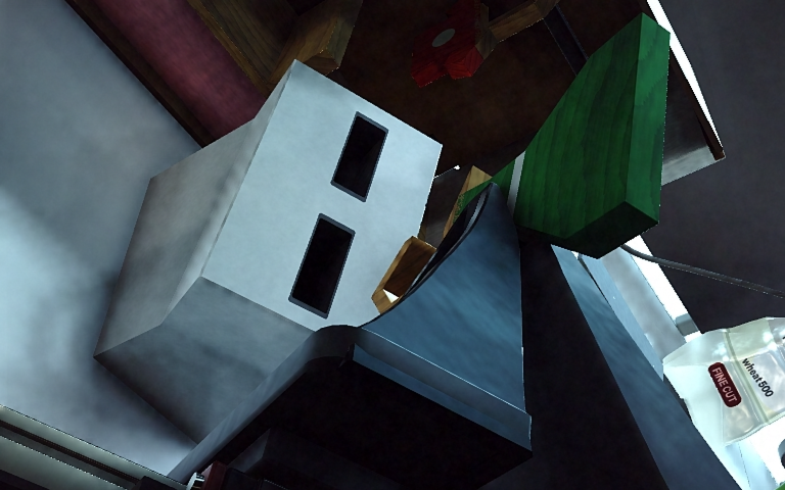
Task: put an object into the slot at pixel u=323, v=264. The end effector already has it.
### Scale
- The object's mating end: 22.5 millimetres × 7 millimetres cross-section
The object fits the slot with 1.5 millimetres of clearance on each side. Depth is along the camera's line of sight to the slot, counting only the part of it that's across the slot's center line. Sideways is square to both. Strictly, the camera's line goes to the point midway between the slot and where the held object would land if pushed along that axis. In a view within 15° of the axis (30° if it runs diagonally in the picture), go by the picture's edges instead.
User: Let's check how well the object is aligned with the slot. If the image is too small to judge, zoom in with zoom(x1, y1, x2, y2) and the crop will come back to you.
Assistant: zoom(130, 20, 600, 490)
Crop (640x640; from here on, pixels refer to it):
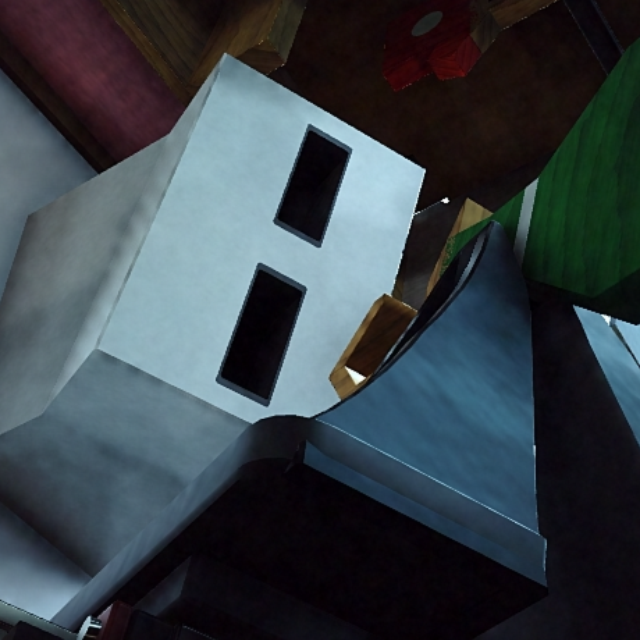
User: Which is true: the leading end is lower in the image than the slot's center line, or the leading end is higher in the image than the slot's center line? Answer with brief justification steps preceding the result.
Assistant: Leading end at (345, 386), slot at (263, 332)
Gap along the axis ≈ 19.8 mm
Pushed straight in, it lands at (293, 426)
Its miss has a component of 90.8 px down in the image
Scale that way ≈ 5.37 px/mm
Offset = 90.8 / 5.37 = 16.9 mm
=> Lower
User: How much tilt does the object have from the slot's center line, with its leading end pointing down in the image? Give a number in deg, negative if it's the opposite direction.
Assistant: -1
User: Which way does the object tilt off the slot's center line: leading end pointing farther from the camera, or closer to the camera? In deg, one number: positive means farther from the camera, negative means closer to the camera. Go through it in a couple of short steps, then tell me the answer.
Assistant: If it were straight, the object would be seen about 37° from end-on
It's seen about 38° from end-on
Its rear end leans 38 - 37 = 1° farther from the camera, so its leading end points closer to the camera
=> -1
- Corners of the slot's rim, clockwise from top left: (259, 268), (303, 291), (267, 400), (219, 376)
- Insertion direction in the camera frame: [-0.48, 0.42, 0.77]
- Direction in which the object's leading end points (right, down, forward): [-0.51, 0.42, 0.75]
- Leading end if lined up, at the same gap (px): (310, 287)
